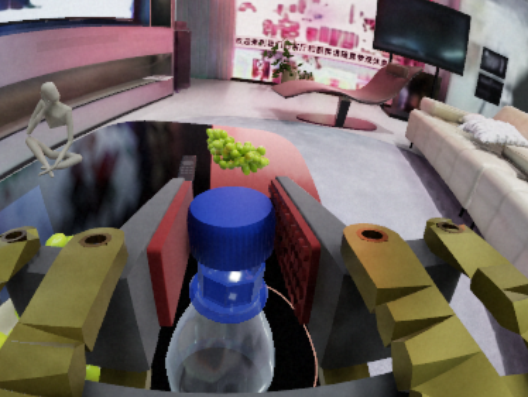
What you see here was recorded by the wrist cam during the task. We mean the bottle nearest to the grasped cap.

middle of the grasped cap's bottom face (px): [231, 243]
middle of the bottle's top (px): [231, 261]
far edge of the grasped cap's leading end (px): [234, 220]
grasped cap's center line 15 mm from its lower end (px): [230, 206]
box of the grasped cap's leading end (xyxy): [189, 220, 274, 271]
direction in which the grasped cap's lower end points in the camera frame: [0.04, 0.89, 0.46]
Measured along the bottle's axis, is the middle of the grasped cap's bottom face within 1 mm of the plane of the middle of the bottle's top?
no
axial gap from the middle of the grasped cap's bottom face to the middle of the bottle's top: 6 mm
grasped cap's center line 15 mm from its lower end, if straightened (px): [234, 208]
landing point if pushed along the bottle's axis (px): [230, 255]
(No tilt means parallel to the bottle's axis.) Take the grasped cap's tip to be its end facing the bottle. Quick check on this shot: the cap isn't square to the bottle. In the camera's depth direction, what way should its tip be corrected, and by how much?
Away from the camera, 3°
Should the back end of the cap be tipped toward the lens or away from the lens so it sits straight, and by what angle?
Toward the lens, 3°
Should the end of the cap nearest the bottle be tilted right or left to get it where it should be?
left
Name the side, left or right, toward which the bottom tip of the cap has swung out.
right
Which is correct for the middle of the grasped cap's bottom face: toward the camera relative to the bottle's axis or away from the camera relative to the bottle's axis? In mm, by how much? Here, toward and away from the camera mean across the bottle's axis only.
away, 3 mm
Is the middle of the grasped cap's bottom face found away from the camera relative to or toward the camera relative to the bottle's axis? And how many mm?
away, 3 mm
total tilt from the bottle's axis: 6°
